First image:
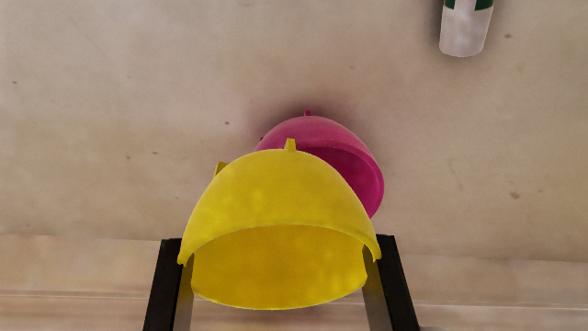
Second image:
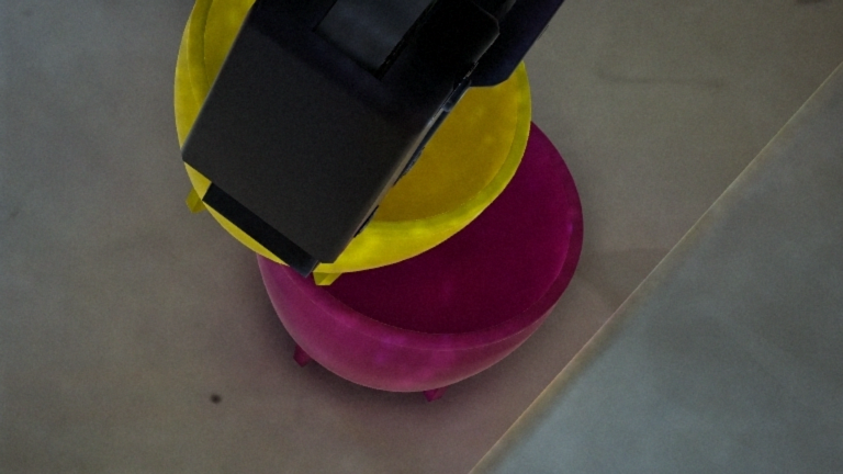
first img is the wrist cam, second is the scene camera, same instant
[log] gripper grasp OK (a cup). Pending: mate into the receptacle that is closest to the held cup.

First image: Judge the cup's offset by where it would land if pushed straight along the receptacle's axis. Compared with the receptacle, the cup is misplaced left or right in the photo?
Left

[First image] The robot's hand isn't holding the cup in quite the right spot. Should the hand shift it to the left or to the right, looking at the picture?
It should shift it to the right.

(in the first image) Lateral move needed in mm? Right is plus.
12.8 mm

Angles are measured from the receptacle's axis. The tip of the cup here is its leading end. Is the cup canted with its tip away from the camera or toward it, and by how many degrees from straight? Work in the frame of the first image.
Tip toward the camera, 9.5°

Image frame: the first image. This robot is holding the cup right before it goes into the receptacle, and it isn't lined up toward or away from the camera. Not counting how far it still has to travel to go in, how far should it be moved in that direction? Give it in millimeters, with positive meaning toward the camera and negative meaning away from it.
-21.3 mm

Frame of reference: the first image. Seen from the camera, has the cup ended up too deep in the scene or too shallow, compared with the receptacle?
Too shallow
